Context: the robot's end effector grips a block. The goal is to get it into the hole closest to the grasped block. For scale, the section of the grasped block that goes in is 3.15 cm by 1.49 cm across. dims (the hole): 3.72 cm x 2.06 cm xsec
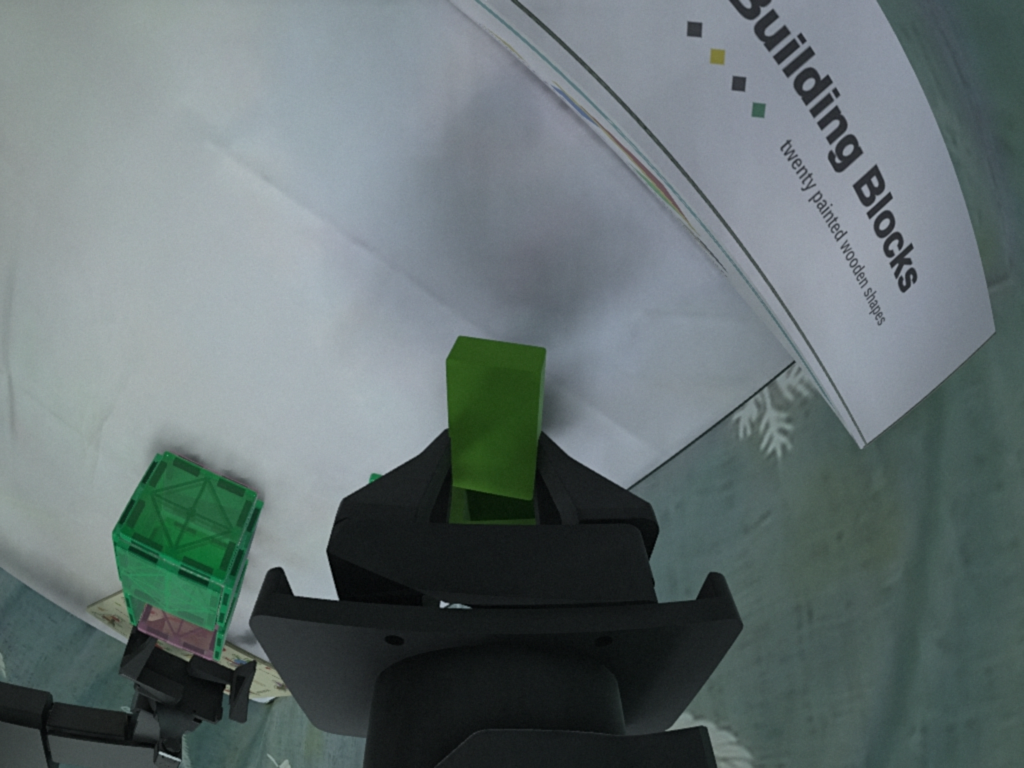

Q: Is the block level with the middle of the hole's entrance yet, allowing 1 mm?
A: No
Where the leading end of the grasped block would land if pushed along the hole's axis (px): (498, 518)
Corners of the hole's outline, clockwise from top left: (464, 484), (548, 481), (552, 517), (462, 521)
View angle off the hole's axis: 40 degrees
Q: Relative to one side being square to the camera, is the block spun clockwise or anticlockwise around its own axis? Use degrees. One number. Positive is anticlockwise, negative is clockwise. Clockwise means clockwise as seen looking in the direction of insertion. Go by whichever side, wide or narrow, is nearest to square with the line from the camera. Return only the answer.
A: -8
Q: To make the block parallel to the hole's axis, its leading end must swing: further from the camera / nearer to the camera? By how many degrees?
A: Nearer, 1 degree
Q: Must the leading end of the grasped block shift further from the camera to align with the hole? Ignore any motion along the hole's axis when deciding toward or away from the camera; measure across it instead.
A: Yes
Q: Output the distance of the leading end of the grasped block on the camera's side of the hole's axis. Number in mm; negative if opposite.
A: +9.2
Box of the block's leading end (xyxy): [450, 459, 537, 501]
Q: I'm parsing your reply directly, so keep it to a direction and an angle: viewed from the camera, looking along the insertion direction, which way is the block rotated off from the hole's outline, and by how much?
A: clockwise 11°
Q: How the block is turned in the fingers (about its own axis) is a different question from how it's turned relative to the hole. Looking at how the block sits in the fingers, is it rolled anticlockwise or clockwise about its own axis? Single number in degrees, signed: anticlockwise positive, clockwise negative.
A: -12
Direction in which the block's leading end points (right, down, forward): [-0.07, 0.79, 0.61]
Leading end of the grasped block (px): (495, 479)
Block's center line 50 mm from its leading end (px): (502, 374)
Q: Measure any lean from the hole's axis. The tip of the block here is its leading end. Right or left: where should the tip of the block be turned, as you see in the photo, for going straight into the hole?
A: right
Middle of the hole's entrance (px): (507, 501)
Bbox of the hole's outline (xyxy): [462, 481, 552, 521]
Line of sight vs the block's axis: 42 degrees
